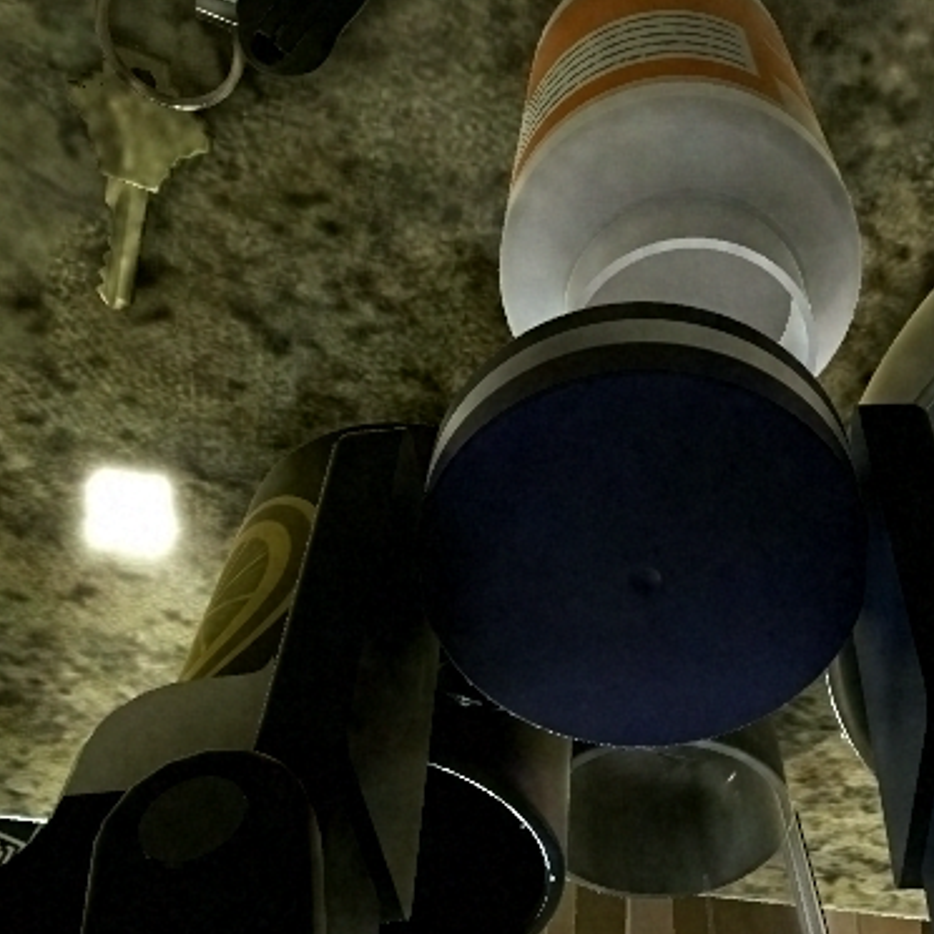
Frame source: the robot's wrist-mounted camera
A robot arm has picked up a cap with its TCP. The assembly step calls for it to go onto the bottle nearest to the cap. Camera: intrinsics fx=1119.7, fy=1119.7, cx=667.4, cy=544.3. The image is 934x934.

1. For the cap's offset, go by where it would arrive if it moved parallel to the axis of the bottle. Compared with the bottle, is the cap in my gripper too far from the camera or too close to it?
It's too close to the camera.
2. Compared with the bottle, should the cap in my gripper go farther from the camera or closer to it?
It should go farther from the camera.
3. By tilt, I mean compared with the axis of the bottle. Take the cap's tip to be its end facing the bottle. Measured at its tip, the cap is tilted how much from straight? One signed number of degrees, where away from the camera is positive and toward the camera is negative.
+6°
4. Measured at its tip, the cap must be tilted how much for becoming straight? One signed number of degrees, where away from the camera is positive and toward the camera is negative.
-6°
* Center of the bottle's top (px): [689, 359]
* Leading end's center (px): [642, 500]
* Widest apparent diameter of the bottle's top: 258 px
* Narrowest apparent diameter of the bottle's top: 225 px
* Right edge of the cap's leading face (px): [853, 484]
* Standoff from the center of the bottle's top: 35.9 mm
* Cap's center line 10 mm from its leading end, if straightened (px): [645, 568]
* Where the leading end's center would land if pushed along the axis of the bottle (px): [635, 321]
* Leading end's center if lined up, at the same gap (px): [710, 542]
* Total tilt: 6°
